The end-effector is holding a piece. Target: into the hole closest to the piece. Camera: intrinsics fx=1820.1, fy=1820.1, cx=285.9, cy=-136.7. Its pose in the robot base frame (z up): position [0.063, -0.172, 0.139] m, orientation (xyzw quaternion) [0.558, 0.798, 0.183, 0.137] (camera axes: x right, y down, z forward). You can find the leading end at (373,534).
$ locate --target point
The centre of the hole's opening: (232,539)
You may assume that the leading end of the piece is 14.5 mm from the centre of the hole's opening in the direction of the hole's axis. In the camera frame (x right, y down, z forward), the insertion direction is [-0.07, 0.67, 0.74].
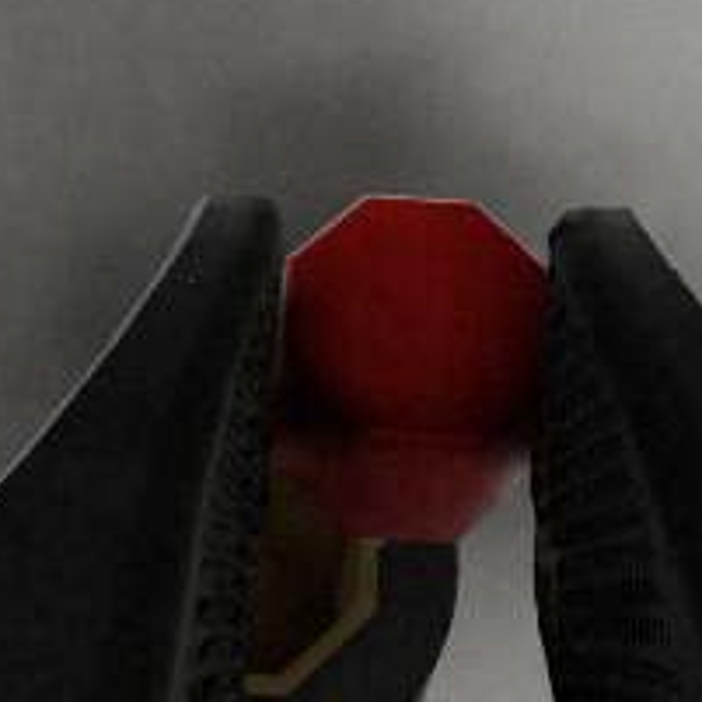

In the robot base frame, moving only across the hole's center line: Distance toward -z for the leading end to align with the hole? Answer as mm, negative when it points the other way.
4

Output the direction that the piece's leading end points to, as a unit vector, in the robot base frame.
[0.89, 0.26, -0.37]

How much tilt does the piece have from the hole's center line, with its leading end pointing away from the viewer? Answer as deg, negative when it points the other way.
1

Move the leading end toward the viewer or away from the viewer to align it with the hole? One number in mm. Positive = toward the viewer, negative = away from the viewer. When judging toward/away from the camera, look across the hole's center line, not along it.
-3

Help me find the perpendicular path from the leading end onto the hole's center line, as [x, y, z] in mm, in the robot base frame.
[1.0, -10.2, -4.4]

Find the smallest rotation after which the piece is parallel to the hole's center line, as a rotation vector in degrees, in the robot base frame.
[0, -1, -1]

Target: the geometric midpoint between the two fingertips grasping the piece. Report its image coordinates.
(418,292)

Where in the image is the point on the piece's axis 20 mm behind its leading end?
(400,416)

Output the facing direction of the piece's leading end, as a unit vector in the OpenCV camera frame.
[-0.05, 0.67, 0.74]

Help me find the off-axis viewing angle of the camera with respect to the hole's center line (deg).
22

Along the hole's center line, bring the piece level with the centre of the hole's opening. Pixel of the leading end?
(353,606)

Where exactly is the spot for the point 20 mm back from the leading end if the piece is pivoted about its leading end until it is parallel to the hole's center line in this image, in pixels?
(405,414)

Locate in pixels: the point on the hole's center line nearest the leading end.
(241,463)

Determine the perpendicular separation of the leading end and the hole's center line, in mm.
11
